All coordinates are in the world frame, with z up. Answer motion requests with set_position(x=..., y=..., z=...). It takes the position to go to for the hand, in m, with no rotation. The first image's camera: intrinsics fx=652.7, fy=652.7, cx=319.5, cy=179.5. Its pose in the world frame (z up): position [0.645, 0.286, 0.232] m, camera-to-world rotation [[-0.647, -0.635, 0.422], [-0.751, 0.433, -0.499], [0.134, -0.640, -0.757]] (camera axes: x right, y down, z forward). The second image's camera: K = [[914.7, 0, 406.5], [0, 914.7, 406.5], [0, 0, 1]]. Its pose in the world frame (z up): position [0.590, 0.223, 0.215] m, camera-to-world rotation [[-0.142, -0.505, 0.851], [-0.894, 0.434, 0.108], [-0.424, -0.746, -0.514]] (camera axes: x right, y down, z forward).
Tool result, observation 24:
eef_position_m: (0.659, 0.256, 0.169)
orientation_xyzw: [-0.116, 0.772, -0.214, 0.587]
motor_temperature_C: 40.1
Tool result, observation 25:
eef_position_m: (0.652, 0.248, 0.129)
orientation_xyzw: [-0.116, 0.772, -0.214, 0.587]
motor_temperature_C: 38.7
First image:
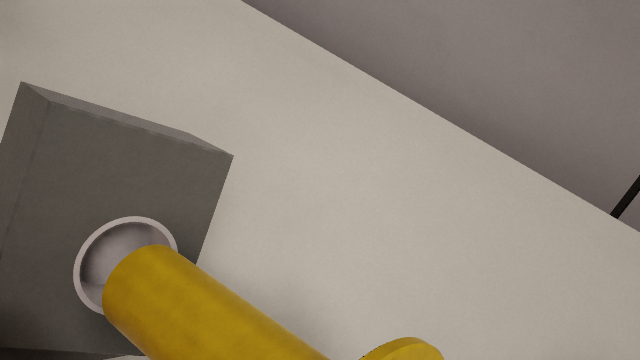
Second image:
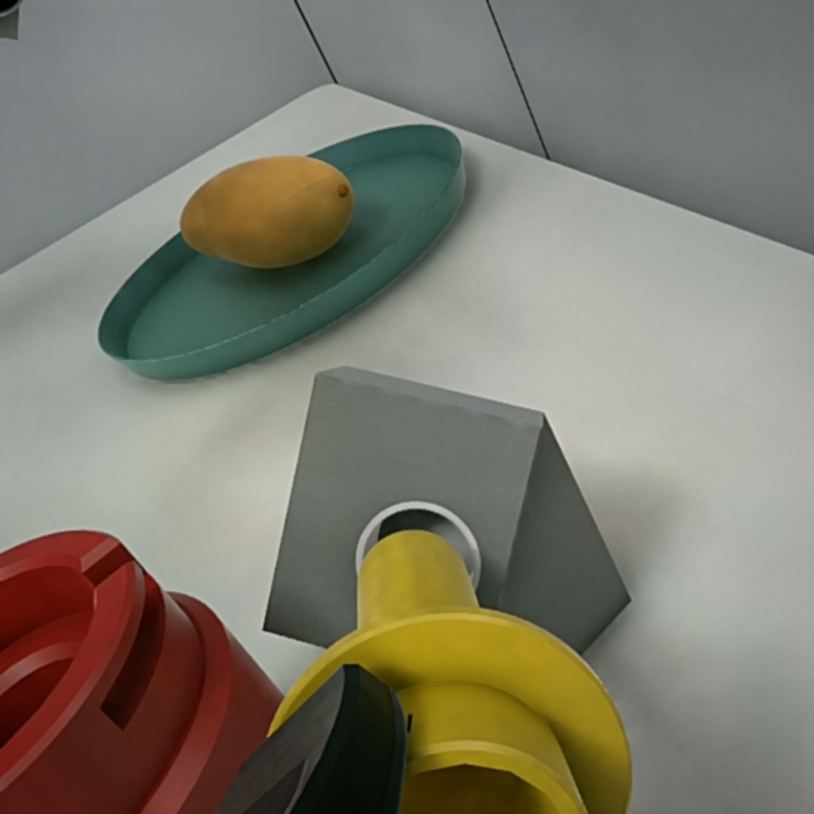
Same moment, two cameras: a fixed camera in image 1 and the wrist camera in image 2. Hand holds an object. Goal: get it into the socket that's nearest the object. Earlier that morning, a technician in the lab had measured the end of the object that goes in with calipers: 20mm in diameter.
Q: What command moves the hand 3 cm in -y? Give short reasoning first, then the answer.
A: Now at (0.652, 0.248, 0.129)
Move by (0.000, -0.030, 0.000)
x: 0.652 + 0.000 = 0.652
y: 0.248 - 0.030 = 0.218
z: 0.129 + 0.000 = 0.129
So: set_position(x=0.652, y=0.218, z=0.129)

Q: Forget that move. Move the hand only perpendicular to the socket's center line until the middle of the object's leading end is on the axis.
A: set_position(x=0.652, y=0.248, z=0.130)

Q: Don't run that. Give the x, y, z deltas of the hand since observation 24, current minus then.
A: (-0.007, -0.008, -0.040)
